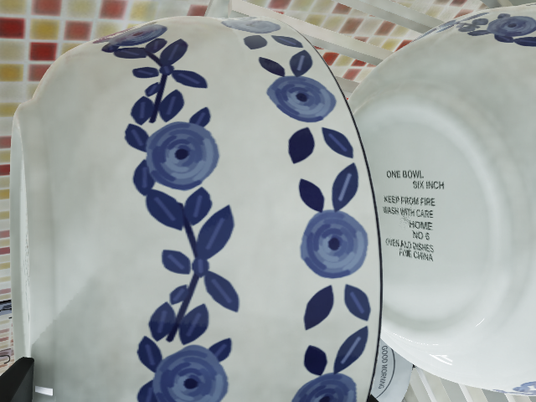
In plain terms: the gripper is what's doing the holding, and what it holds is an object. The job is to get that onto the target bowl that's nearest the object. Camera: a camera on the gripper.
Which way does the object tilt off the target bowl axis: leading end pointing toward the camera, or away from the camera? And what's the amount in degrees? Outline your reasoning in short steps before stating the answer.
If it were straight, the object would be seen about 64° from end-on
It's seen about 65° from end-on
Its rear end leans 65 - 64 = 1° away from the camera, so its leading end points toward the camera
So: 1 deg toward
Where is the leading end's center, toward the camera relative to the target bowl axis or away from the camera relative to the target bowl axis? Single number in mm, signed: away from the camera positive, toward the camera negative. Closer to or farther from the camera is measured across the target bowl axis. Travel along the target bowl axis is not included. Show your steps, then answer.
Leading end at [236, 250], target bowl at [398, 220]
Gap along the axis ≈ 51.8 mm
Pushed straight on, it lands at [352, 228]
Its miss has a component of 47.2 px away from the camera
Scale that way ≈ 1.79 px/mm
Offset = 47.2 / 1.79 = 26.4 mm
So: +26.4
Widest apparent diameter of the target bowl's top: 262 px
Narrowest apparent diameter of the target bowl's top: 190 px
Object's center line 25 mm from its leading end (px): [166, 255]
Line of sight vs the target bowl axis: 46 deg
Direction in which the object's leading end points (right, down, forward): [0.88, -0.02, 0.48]
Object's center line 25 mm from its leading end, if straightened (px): [168, 263]
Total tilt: 6 deg
